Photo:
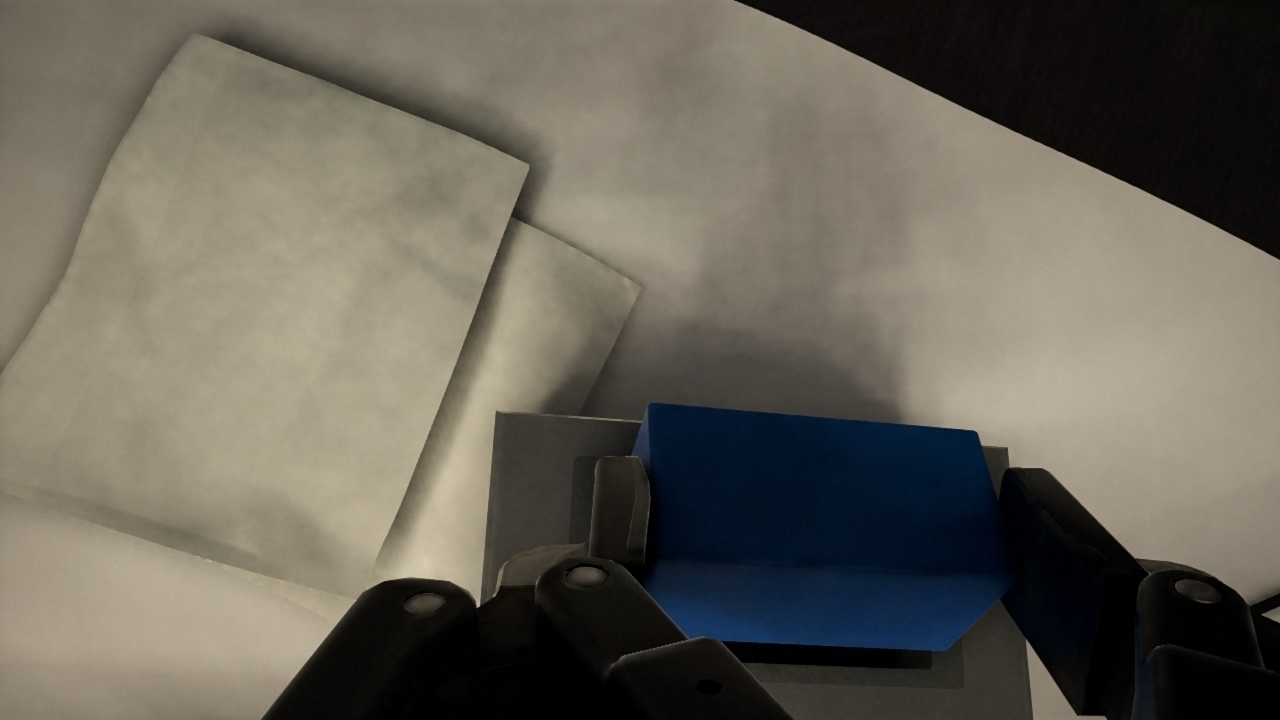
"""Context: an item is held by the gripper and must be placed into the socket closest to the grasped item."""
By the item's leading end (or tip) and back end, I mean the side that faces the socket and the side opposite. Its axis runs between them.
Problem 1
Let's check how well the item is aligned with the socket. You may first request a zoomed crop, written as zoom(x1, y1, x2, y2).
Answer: zoom(380, 40, 1060, 720)
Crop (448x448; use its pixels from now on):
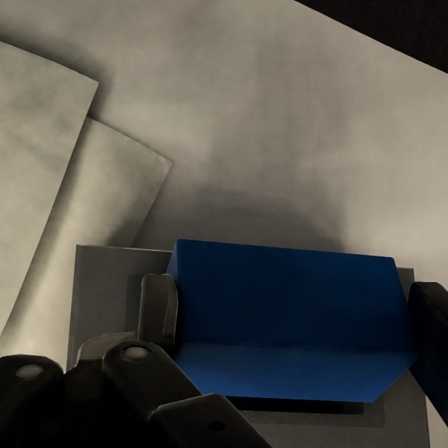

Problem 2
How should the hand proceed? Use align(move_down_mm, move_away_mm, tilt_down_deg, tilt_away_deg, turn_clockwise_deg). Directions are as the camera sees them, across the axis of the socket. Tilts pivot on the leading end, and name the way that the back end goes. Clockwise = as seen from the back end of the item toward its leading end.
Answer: align(-0.5, 0.1, 18, -10, 0)

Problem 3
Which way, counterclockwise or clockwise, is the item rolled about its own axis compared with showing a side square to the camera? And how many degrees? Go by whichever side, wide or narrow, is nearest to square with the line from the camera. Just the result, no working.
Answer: 35° counterclockwise
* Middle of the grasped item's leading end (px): (262, 349)
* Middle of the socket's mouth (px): (255, 350)
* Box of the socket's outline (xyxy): [143, 286, 364, 415]
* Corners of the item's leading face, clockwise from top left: (156, 297), (351, 311), (373, 404), (158, 394)
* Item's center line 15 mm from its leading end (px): (279, 322)
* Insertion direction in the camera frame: [-0.16, 0.32, 0.93]
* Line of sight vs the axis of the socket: 18°
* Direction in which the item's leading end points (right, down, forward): [-0.19, 0.62, 0.76]
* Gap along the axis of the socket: 7 mm
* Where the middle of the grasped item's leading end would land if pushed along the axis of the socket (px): (256, 352)
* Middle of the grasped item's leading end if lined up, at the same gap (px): (262, 347)
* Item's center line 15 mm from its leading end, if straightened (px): (279, 342)
